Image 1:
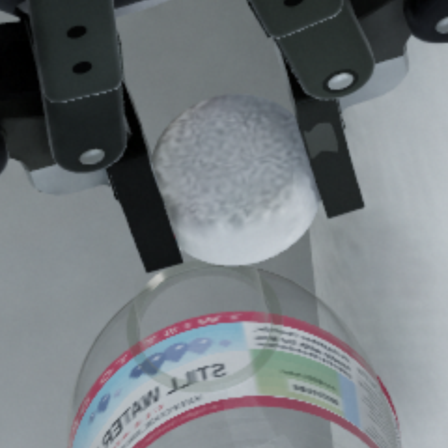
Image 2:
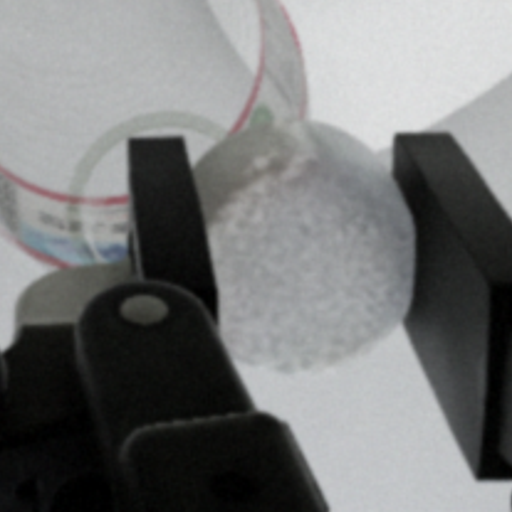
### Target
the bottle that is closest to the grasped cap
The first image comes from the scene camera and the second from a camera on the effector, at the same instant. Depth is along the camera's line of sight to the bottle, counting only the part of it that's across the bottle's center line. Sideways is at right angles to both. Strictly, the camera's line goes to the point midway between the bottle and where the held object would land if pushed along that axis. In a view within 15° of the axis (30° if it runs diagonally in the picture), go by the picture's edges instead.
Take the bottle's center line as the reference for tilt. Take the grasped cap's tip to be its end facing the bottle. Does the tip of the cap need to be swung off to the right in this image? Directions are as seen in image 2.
No.
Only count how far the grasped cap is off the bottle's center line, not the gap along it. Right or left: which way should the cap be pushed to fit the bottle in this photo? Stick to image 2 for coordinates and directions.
It should be pushed to the left.
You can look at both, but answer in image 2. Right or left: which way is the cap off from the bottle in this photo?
It's off to the right.
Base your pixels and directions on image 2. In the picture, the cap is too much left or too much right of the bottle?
Too much right
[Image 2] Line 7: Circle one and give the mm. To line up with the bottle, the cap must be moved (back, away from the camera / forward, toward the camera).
Back, away from the camera, 2.2 mm
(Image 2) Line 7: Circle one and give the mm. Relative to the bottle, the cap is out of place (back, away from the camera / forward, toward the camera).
Forward, toward the camera, 2.2 mm
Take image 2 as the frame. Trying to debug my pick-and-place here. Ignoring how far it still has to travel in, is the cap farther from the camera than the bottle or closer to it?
Closer
